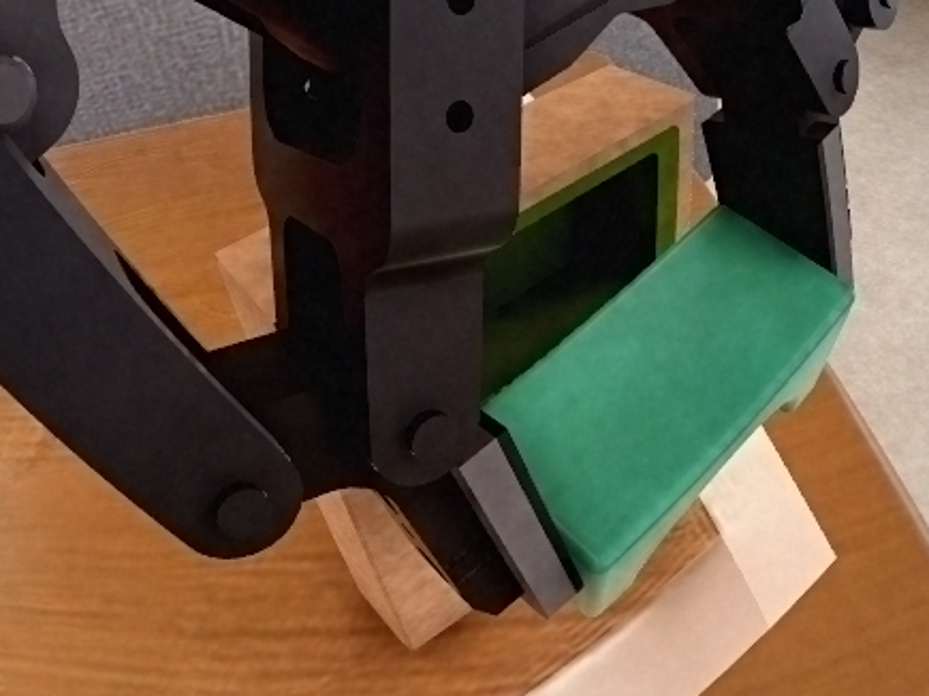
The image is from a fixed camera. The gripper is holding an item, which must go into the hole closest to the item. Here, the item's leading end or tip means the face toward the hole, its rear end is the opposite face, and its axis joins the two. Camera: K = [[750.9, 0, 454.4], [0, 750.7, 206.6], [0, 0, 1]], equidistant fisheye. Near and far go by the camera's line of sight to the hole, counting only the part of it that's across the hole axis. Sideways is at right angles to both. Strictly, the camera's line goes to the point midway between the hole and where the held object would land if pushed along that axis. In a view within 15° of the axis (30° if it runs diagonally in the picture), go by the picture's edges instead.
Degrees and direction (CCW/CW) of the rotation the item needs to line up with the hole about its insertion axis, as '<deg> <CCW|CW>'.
9 CW
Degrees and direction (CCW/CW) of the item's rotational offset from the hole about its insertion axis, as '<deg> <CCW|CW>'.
9 CCW
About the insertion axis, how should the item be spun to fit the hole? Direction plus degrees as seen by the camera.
CW 9°
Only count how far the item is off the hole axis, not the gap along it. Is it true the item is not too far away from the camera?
No
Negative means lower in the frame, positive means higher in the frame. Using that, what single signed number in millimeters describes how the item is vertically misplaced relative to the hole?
-4 mm
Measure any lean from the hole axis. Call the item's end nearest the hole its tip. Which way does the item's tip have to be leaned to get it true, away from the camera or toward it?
Away
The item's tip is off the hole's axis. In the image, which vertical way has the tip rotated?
Up
